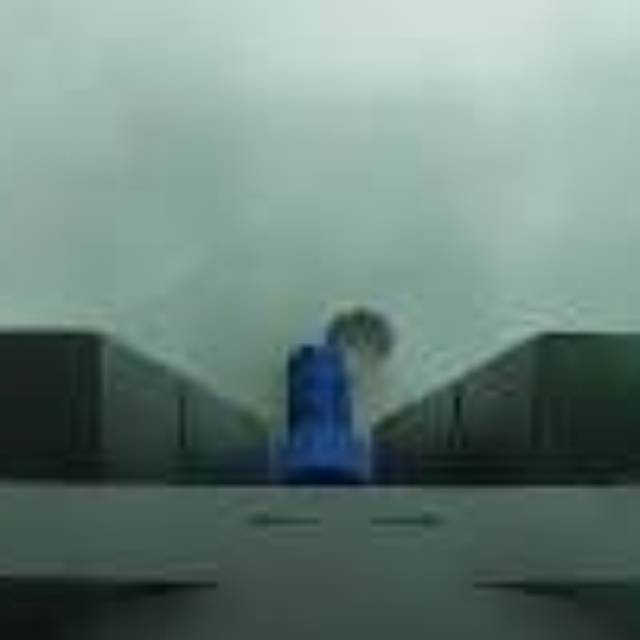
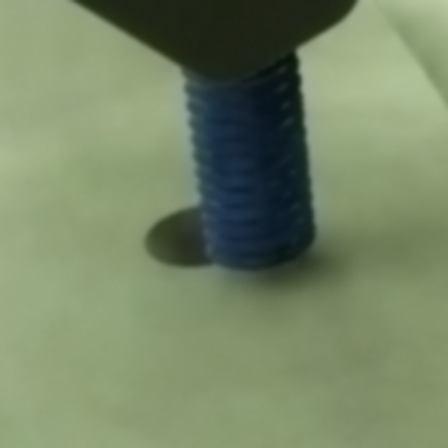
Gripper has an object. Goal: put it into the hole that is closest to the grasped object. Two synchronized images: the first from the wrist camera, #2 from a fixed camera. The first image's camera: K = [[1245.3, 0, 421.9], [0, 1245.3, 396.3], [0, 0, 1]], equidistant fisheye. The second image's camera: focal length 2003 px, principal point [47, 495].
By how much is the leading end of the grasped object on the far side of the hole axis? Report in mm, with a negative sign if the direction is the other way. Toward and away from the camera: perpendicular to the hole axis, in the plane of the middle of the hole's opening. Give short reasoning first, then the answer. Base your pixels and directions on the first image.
The first image: leading end at [316, 369], hole at [359, 341]
The second image: leading end at [260, 242], hole at [205, 233]
Let g be the gap along the axis, d the offset away from the first image's camera, and s the offset to the right in the first image
s ≈ -5.8 mm
In the first image it looks 3.1 mm out along the axis: 0.53 g + 0.85 d + 0.03 s = 3.1
In the second image it looks -1.3 mm out along the axis: 0.87 g + 0.07 d + 0.48 s = -1.3
Solving: g = 1.5 mm, d = 2.9 mm
Answer: 2.9

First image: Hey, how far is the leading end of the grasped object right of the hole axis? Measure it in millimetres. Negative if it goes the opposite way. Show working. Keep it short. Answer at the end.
Leading end at [316, 369], hole at [359, 341]
Gap along the axis ≈ 1.5 mm
Pushed straight in, it lands at [316, 362]
Its miss has a component of 44.6 px left
Scale that way ≈ 7.69 px/mm
Offset = 44.6 / 7.69 = 5.8 mm
Answer: -5.8
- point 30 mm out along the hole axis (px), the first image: [373, 486]
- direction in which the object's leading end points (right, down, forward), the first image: [-0.09, -0.58, 0.81]
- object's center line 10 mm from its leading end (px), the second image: [246, 114]
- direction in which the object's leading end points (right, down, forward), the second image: [0.16, 0.80, 0.58]
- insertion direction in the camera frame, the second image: [0.18, 0.79, 0.58]
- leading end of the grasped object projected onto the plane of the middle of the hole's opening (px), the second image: [263, 261]

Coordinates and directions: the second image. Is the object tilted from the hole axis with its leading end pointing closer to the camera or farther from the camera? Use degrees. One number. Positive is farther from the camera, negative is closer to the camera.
0
